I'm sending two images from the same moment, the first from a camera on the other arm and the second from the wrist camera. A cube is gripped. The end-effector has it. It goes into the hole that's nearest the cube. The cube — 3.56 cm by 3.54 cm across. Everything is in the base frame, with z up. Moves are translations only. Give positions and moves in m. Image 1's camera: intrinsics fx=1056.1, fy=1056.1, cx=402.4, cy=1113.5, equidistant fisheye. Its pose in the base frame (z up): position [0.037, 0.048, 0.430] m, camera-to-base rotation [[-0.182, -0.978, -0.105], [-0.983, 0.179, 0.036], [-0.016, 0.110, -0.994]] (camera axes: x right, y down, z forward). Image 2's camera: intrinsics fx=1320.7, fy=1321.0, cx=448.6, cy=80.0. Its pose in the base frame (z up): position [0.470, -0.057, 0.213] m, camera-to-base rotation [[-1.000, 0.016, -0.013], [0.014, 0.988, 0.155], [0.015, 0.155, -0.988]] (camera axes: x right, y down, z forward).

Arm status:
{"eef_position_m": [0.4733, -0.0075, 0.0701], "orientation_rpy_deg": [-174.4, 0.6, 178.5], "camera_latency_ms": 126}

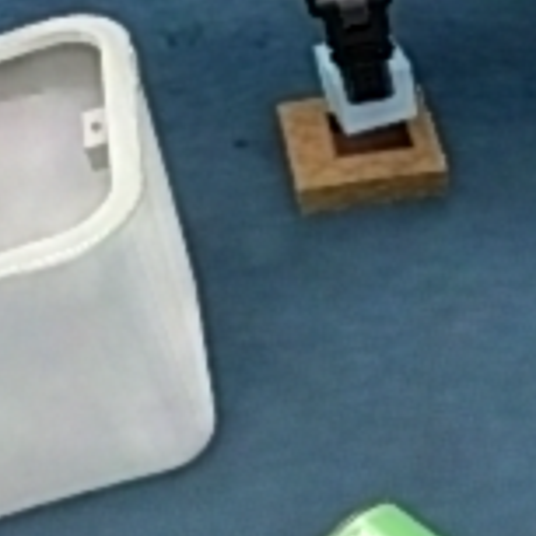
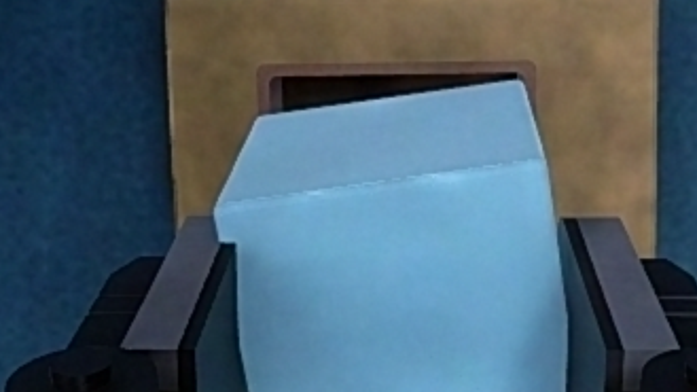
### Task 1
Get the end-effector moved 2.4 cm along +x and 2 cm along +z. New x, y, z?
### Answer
[0.4973, -0.0075, 0.0901]

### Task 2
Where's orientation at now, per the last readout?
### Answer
[-174.4, 0.6, 178.5]
